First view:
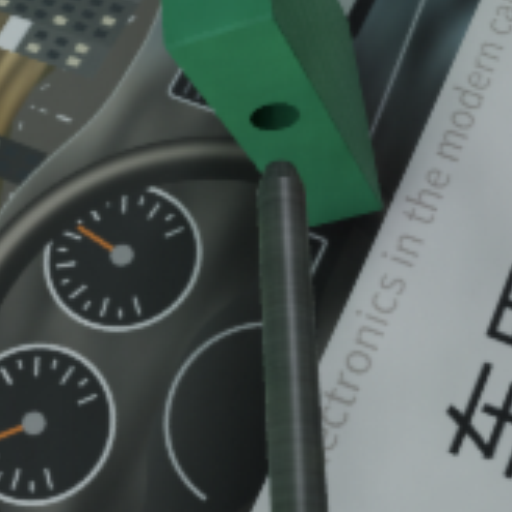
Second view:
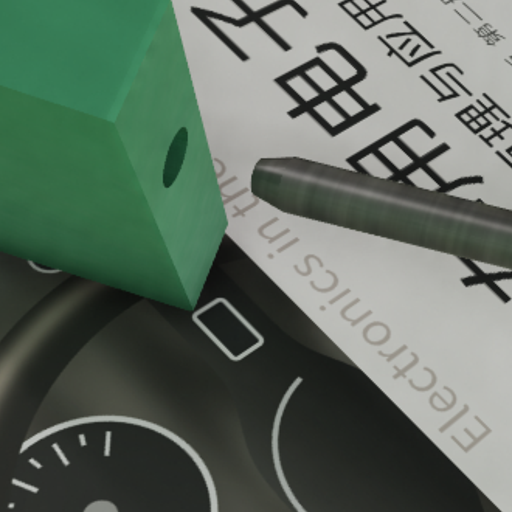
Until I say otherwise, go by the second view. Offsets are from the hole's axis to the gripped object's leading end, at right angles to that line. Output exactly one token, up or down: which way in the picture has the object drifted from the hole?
up

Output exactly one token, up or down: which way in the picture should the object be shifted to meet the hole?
down

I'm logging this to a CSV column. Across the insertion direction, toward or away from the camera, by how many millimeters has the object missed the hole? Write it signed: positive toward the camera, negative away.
1.5

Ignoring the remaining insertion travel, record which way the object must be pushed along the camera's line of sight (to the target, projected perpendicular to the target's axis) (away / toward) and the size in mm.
Away, 1.5 mm

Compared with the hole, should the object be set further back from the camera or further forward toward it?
Further back

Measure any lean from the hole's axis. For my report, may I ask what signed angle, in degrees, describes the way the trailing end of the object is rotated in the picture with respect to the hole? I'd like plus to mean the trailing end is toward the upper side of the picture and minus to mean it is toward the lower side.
+4°

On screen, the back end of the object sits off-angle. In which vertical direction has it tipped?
Up

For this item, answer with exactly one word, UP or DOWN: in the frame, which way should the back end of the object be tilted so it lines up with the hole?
DOWN

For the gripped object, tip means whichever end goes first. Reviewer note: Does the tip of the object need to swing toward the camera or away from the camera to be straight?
The tip needs to swing 11° toward the camera.
